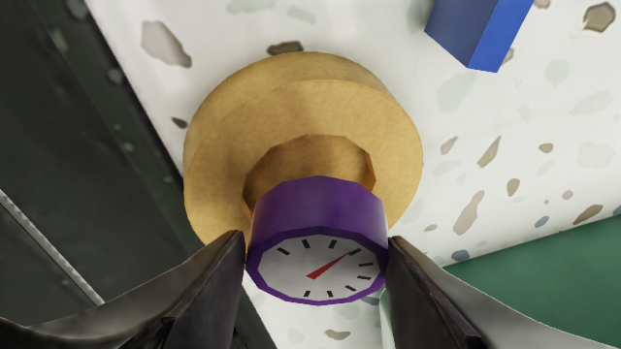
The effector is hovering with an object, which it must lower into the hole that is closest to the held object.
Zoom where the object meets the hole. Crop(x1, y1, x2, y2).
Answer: crop(210, 80, 470, 340)
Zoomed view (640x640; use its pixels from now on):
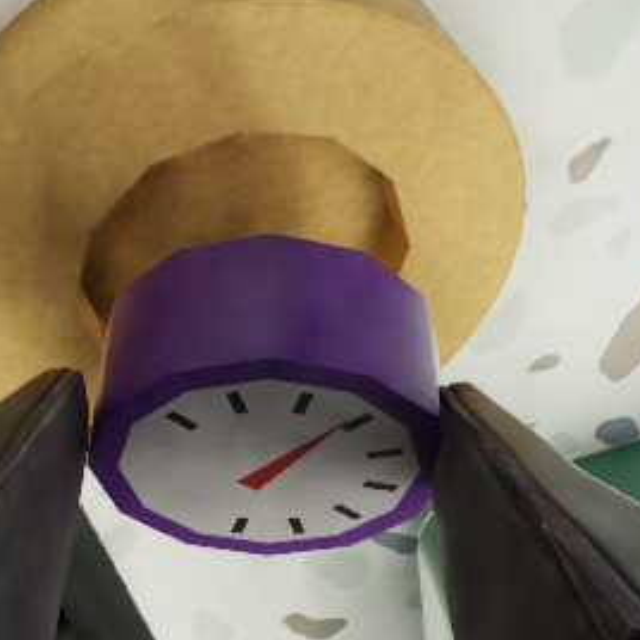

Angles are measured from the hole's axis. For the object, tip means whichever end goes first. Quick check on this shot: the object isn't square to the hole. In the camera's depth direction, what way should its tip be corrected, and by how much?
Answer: Away from the camera, 4°

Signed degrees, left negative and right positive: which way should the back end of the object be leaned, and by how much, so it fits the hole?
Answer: +16°
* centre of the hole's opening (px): [247, 274]
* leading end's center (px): [269, 346]
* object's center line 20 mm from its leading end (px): [269, 469]
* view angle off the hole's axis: 42°
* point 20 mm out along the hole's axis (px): [280, 364]
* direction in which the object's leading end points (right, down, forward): [0.02, -0.72, 0.69]
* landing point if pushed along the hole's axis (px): [242, 273]
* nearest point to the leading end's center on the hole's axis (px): [274, 347]
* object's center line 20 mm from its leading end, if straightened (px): [308, 452]
